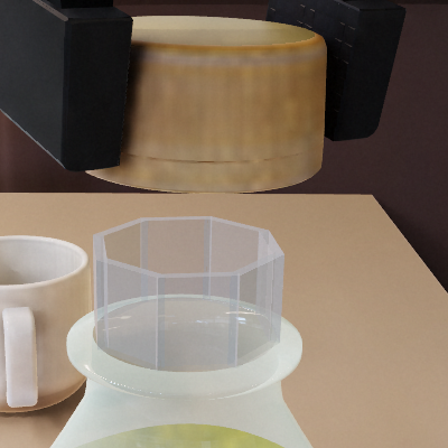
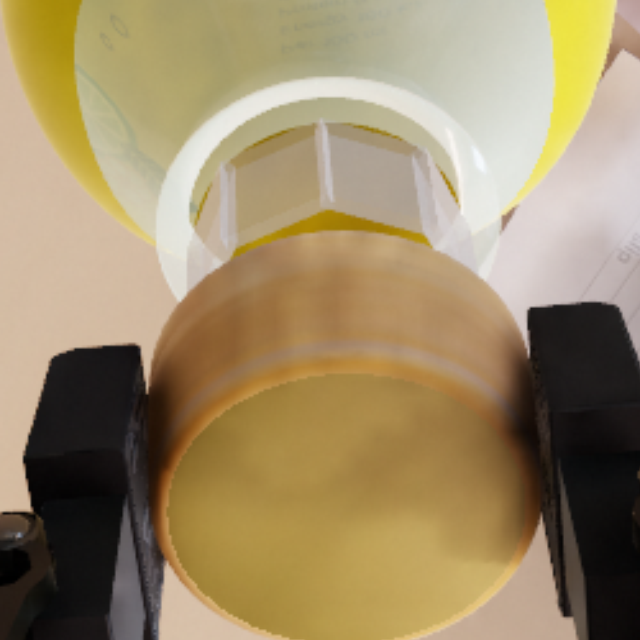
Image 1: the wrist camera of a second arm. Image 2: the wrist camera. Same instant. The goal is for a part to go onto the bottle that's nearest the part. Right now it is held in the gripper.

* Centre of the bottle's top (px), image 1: (186, 243)
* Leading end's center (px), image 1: (196, 160)
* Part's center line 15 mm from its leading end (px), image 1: (200, 40)
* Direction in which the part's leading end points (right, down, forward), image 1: [-0.03, 0.94, 0.34]
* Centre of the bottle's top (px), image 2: (334, 319)
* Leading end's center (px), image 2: (339, 384)
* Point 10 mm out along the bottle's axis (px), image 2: (339, 389)
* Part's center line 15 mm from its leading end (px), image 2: (345, 504)
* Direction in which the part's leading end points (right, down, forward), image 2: [0.01, -0.57, 0.82]
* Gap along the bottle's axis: 11.7 mm
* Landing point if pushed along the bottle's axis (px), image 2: (332, 301)
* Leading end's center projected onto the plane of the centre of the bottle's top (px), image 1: (194, 248)
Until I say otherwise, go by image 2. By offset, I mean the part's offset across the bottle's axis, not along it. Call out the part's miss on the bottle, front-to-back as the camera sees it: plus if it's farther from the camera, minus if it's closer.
-1.9 mm
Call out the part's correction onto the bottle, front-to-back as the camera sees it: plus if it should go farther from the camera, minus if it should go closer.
+1.9 mm
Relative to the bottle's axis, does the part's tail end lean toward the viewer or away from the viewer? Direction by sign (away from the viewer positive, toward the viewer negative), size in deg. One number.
0
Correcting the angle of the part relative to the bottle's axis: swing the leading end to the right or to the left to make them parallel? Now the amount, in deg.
Left, 1 degree
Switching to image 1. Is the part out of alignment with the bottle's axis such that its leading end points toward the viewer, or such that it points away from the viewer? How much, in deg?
0 degrees
